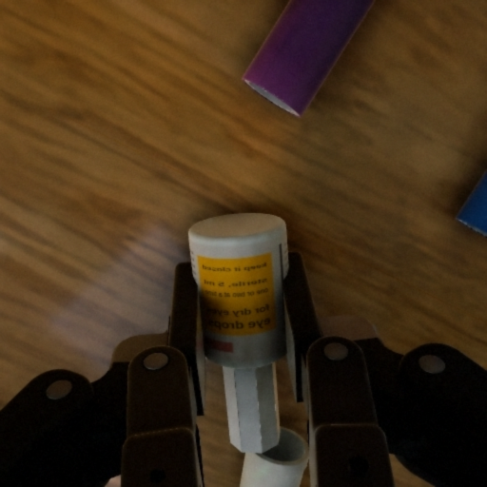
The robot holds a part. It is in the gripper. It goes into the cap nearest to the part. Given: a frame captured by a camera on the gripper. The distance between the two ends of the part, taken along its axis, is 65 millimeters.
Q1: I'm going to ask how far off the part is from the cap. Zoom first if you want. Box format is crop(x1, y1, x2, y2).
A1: crop(100, 187, 400, 487)
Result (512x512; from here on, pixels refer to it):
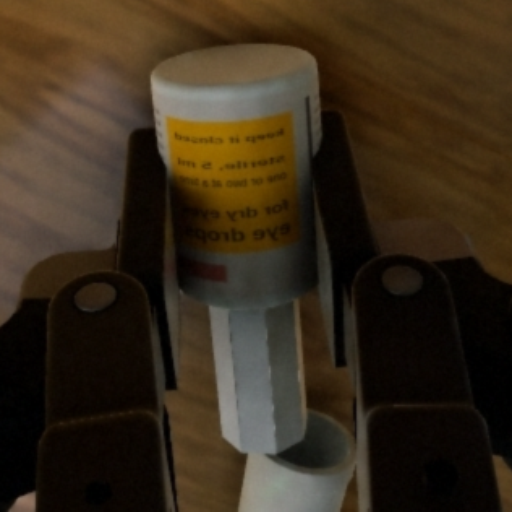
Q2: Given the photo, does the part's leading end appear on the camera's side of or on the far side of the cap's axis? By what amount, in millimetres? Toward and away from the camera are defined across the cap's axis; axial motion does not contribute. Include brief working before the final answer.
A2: Leading end at (265, 427), cap at (304, 438)
Gap along the axis ≈ 4.5 mm
Pushed straight in, it lands at (260, 449)
Its miss has a component of 22.3 px towards the camera
Scale that way ≈ 3.42 px/mm
Offset = 22.3 / 3.42 = 6.5 mm
Answer: 6.5 mm to the camera's side
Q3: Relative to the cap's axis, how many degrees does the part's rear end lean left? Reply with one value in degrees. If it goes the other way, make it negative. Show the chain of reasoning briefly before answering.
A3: Leading end at (265, 427)
50 mm back along its center line: (241, 153)
If it were straight, that would be at (324, 155)
The difference has a component of 80.6 px left
At about 6.36 px/mm, that's 80.6 / 6.36 = 12.7 mm
Its rear end leans asin(12.7 / 50) = 15° that way, so its leading end points right
Answer: 15
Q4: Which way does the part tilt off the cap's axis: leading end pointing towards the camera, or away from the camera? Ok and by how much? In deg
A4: 4° away
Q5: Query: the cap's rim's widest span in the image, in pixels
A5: 93
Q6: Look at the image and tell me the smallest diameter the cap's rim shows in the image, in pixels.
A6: 54
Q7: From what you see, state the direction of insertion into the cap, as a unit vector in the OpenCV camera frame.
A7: [-0.18, 0.95, 0.26]
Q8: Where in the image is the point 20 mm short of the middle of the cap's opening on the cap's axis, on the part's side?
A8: (327, 339)
